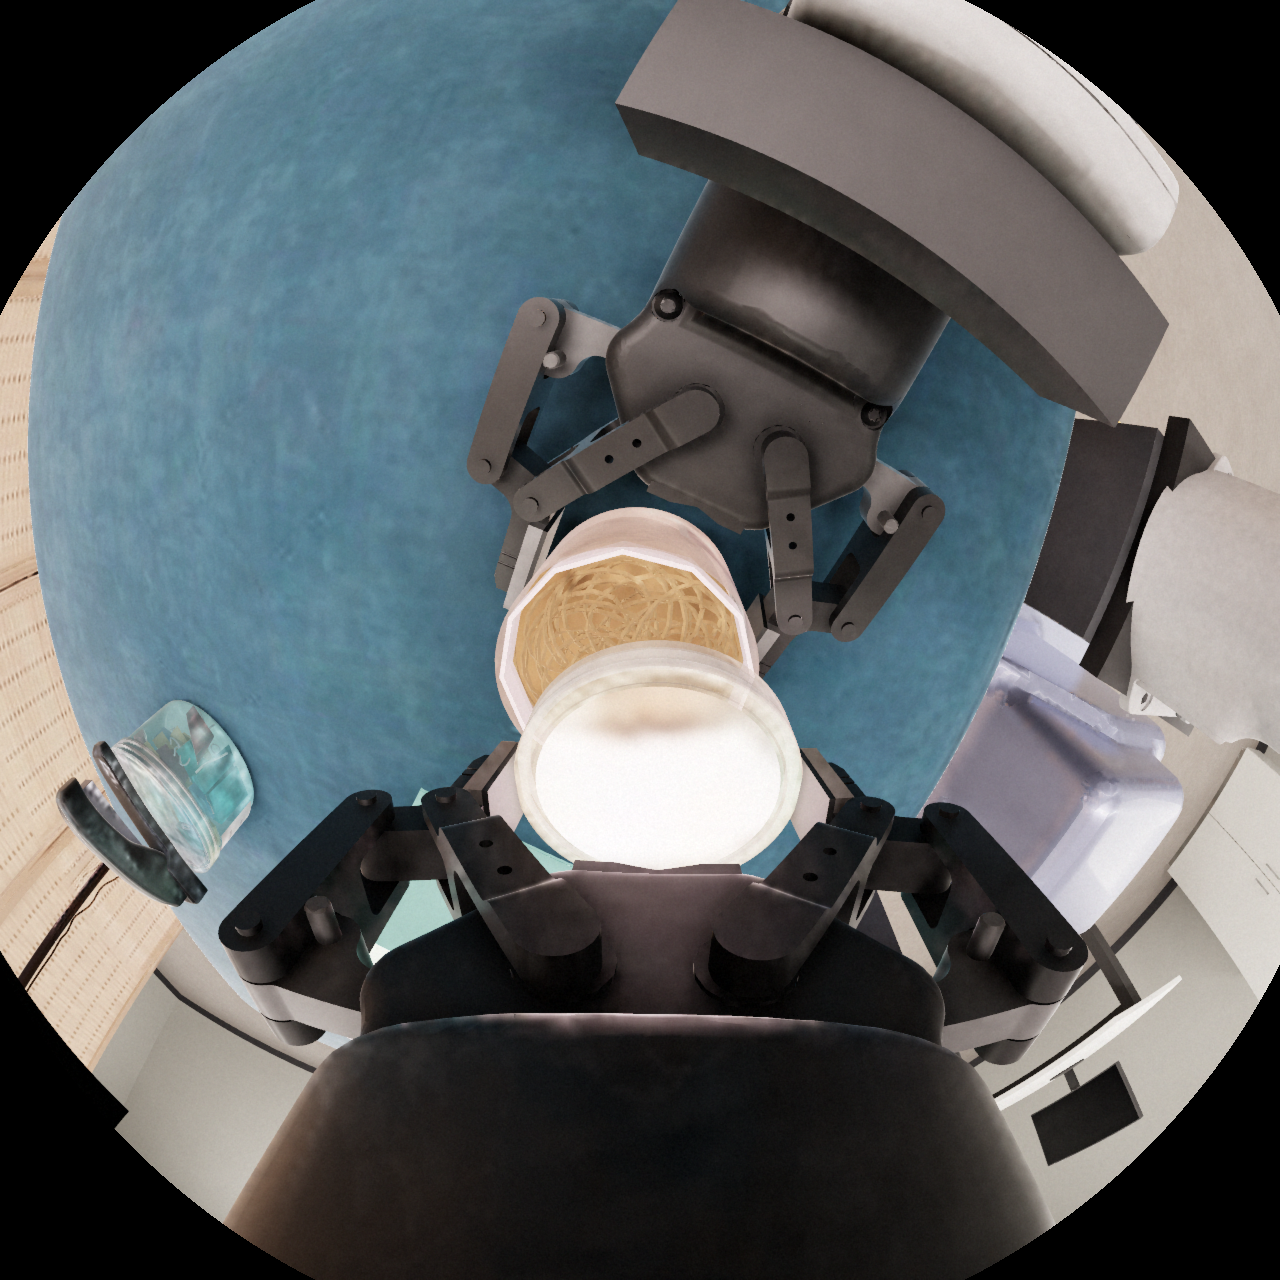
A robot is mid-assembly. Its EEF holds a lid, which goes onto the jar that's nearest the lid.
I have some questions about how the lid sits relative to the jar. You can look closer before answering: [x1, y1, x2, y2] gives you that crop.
[350, 450, 860, 960]
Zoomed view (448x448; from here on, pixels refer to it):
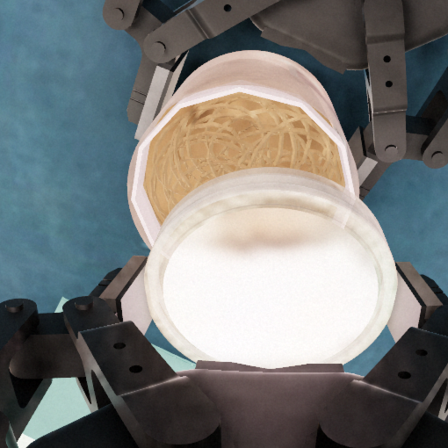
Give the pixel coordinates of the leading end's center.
(270, 276)
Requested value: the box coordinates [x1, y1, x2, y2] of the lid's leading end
[154, 167, 388, 354]
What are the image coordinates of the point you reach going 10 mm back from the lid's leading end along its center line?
(270, 294)
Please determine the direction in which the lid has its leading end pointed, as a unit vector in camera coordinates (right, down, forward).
[0.04, -0.40, 0.92]
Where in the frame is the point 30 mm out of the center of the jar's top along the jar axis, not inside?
(233, 251)
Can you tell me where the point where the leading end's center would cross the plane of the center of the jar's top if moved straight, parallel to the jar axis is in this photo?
(270, 265)
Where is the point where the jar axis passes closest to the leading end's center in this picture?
(237, 209)
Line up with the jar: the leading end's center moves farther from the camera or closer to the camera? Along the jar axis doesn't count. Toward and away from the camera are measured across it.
closer
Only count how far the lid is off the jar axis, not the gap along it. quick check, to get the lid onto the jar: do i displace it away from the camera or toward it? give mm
toward the camera, 27 mm
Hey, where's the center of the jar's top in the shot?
(238, 200)
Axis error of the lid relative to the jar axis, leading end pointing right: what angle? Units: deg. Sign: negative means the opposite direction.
2
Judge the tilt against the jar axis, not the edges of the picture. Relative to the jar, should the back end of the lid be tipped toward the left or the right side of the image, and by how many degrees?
Toward the right side, 2 degrees
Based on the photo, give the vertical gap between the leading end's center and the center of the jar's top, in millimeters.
6
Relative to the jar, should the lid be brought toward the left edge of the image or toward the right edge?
It should be brought toward the left edge.
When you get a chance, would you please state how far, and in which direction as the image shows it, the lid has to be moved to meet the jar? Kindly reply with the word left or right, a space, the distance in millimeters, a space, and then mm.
left 11 mm
